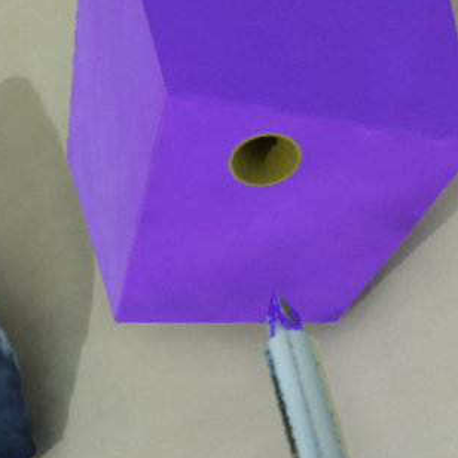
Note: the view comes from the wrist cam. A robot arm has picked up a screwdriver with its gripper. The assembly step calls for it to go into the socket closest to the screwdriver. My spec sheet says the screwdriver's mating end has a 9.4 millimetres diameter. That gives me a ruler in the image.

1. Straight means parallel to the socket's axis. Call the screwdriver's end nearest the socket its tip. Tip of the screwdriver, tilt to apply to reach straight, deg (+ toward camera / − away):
18.5°
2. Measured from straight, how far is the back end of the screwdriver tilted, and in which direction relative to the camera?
18.5°, toward the camera
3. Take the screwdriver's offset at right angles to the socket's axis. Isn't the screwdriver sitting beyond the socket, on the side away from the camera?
Yes
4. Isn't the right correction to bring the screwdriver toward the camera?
Yes
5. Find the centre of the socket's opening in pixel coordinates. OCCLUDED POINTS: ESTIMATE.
(265,161)
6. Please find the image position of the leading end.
(275,294)
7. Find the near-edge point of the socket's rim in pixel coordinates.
(259,137)
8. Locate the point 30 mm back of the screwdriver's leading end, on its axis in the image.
(317,448)
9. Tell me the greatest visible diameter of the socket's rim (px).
67 px
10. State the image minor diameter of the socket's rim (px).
47 px
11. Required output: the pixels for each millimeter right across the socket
6.2
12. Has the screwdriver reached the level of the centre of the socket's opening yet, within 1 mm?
No
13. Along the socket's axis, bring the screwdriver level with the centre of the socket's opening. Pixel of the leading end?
(245,180)
